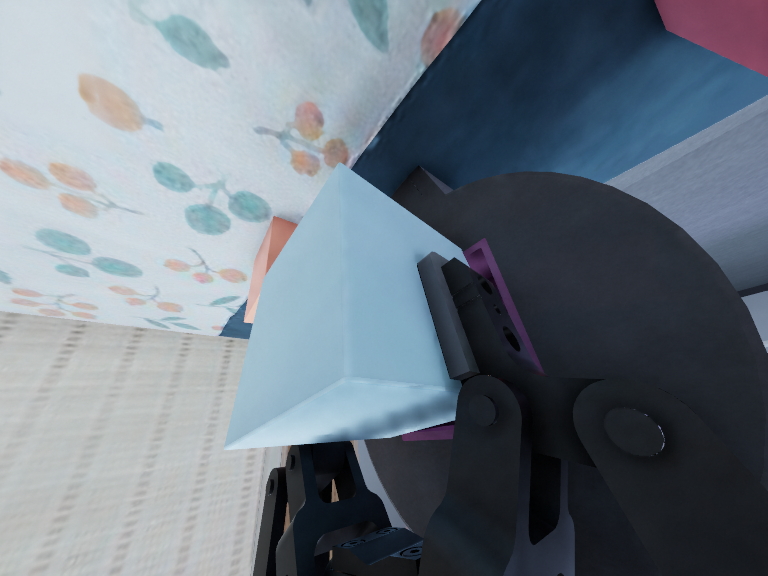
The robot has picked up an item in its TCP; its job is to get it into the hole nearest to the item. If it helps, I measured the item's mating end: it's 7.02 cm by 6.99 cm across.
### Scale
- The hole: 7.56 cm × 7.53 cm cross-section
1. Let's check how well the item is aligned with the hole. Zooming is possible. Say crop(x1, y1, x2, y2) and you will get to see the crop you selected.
crop(170, 116, 630, 576)
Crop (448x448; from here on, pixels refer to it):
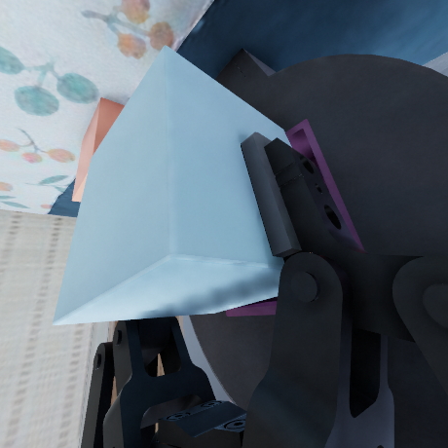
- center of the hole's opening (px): [264, 222]
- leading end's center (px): [250, 219]
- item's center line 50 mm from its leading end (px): [163, 195]
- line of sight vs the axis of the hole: 40°
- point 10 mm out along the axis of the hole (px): [251, 221]
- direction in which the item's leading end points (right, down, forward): [0.76, 0.31, 0.57]
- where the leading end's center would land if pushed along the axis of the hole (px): [265, 221]
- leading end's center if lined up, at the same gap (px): [249, 220]
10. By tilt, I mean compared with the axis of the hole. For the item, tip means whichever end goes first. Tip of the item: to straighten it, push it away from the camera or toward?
Toward
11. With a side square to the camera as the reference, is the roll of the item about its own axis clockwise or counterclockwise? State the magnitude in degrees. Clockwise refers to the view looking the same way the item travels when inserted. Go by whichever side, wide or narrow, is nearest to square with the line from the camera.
counterclockwise, 36°
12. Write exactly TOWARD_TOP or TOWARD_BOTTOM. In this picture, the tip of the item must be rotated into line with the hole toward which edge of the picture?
TOWARD_TOP
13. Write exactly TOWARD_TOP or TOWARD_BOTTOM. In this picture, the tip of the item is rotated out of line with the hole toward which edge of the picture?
TOWARD_BOTTOM
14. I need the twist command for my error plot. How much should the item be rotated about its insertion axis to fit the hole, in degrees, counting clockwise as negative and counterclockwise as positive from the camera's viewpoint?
-7°
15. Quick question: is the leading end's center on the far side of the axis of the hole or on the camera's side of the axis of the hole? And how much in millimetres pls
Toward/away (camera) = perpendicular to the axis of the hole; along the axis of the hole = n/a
camera's side, 0.4 mm
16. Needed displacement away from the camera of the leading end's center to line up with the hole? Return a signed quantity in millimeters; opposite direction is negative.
0.4
